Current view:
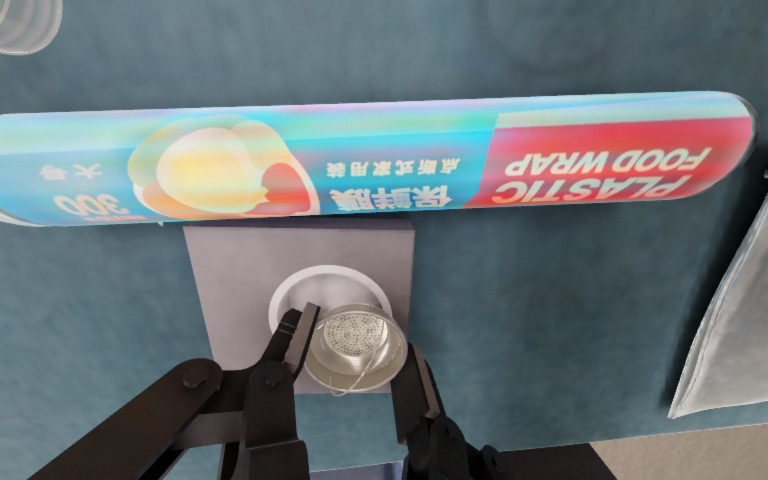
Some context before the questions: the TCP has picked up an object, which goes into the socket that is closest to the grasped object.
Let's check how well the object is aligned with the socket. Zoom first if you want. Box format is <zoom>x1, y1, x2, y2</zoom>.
<zoom>190, 180, 490, 480</zoom>
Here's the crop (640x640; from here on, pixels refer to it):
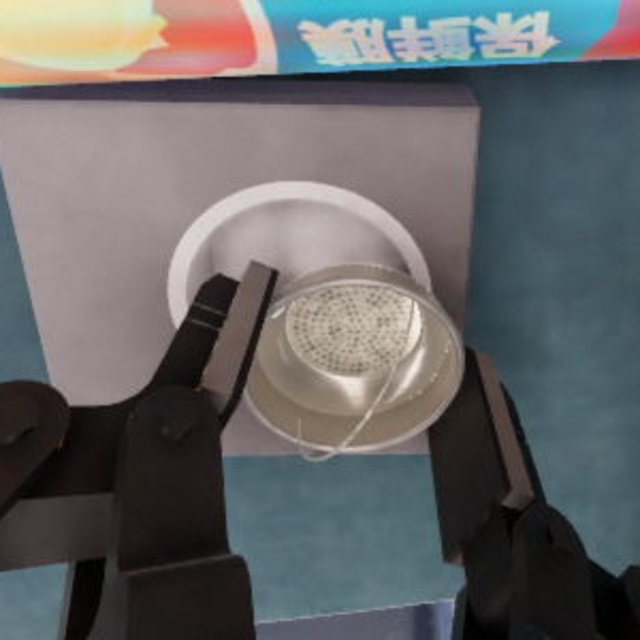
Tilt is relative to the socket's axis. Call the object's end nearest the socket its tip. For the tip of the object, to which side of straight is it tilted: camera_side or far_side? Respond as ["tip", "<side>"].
["tip", "camera_side"]
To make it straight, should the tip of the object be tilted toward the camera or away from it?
The tip should be tilted 2° away from the camera.
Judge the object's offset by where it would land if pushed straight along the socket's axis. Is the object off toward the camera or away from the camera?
away from the camera
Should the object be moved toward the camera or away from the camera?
toward the camera
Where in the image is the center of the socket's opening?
[301, 302]
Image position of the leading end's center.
[354, 325]
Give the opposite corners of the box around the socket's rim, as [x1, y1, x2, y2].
[186, 198, 414, 392]
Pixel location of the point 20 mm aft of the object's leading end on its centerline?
[352, 391]
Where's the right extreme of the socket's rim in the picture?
[412, 320]
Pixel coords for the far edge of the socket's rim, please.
[285, 391]
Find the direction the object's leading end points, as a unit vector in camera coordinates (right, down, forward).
[-0.08, -0.35, 0.93]
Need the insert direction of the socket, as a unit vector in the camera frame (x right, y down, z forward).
[-0.03, -0.29, 0.95]
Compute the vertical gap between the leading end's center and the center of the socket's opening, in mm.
1
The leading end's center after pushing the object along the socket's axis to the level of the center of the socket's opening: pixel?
[355, 321]
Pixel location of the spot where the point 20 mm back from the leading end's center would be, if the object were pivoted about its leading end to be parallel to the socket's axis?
[347, 387]
